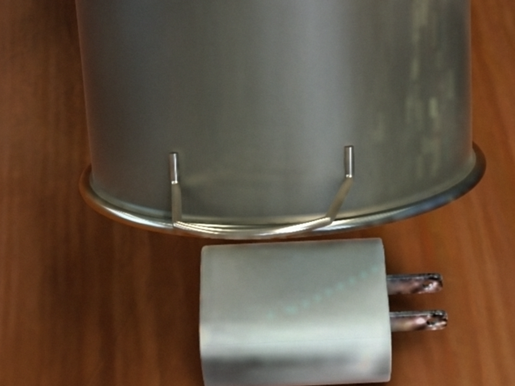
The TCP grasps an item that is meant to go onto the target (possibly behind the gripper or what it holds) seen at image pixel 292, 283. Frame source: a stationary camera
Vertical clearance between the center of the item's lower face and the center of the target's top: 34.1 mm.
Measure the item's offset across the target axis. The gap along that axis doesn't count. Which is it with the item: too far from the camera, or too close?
Too far from the camera, 4.6 mm.

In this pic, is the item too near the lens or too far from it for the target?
Too far

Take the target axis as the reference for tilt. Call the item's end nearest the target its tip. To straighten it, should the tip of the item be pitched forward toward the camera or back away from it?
The tip should be pitched back away from the camera.

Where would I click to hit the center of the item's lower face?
(284, 173)

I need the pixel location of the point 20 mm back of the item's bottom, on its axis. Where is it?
(279, 91)

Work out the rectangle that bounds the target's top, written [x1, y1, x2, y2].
[196, 235, 390, 332]

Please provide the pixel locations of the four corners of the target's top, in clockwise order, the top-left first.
(199, 244), (383, 235), (390, 324), (196, 332)

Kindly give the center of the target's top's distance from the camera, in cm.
37.2 cm

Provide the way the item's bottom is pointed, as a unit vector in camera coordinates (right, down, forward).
[0.04, 0.94, 0.35]

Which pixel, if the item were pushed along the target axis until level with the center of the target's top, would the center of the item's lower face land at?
(290, 269)

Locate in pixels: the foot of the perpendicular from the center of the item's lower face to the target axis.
(286, 187)
